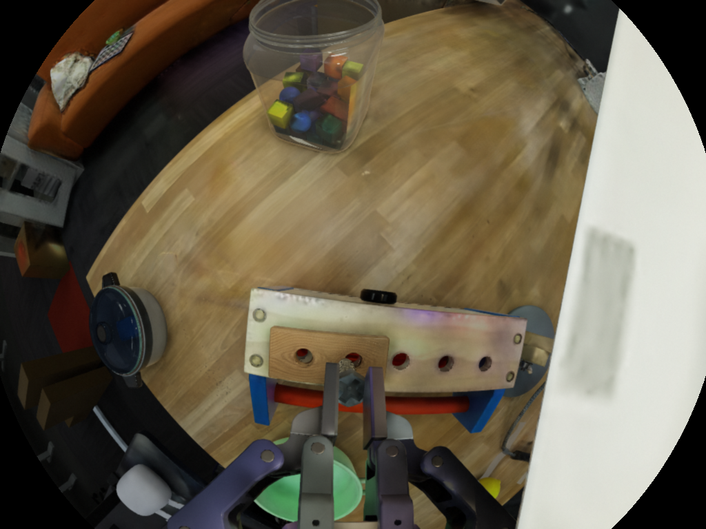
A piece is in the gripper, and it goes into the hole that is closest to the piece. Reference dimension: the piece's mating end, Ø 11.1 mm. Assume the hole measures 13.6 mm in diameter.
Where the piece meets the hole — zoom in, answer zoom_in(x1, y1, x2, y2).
zoom_in(310, 320, 410, 420)
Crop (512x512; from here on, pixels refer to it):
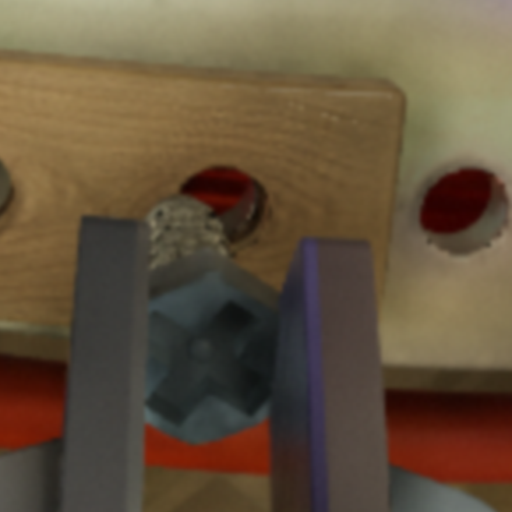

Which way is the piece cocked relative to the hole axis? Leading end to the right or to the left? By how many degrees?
Left, 0.9°

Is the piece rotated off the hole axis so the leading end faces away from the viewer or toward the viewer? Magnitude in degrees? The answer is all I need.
Away, 0.6°

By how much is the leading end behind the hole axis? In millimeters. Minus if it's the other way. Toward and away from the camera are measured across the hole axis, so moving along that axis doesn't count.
-2

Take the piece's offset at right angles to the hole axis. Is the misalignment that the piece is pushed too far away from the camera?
No

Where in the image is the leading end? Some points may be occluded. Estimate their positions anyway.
(178, 220)

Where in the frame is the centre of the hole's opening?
(221, 212)

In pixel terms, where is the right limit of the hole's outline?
(268, 203)

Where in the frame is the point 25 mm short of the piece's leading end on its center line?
(189, 281)

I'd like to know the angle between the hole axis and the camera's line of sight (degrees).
18.2°

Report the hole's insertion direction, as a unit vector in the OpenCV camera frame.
[-0.07, 0.07, 1.00]

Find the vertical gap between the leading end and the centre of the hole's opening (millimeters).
5 mm

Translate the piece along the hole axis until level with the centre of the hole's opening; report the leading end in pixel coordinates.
(176, 209)
